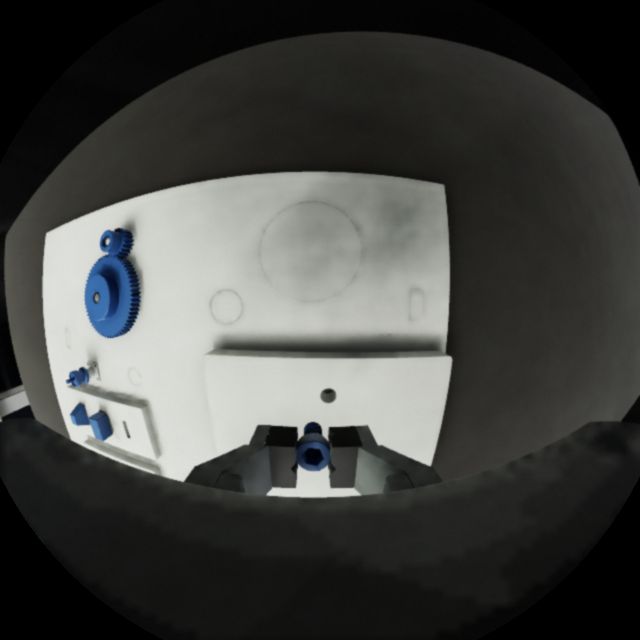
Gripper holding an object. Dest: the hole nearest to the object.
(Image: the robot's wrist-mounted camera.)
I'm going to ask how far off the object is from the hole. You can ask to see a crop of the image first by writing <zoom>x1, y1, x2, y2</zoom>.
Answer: <zoom>220, 370, 370, 520</zoom>
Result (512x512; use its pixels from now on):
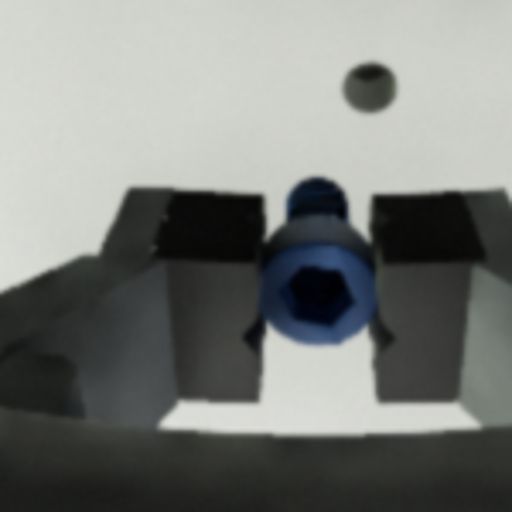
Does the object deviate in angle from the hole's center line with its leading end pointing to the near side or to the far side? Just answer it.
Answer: Far side
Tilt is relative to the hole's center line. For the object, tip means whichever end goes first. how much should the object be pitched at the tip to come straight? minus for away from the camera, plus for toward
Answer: +12°
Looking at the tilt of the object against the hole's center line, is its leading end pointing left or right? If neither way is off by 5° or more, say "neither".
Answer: neither
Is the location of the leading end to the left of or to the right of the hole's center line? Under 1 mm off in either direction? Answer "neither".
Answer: Left
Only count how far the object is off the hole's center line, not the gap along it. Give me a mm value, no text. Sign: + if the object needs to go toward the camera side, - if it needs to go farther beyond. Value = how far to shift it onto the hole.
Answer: 3.1
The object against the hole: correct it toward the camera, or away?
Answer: toward the camera
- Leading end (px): (316, 204)
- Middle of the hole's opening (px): (370, 88)
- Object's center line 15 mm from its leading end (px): (316, 247)
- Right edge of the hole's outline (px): (397, 87)
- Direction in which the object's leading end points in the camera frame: [-0.02, 0.09, 1.00]
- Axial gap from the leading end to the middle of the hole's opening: 31.7 mm
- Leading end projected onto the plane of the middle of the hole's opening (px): (322, 105)
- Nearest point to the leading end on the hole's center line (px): (377, 184)
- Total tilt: 12°
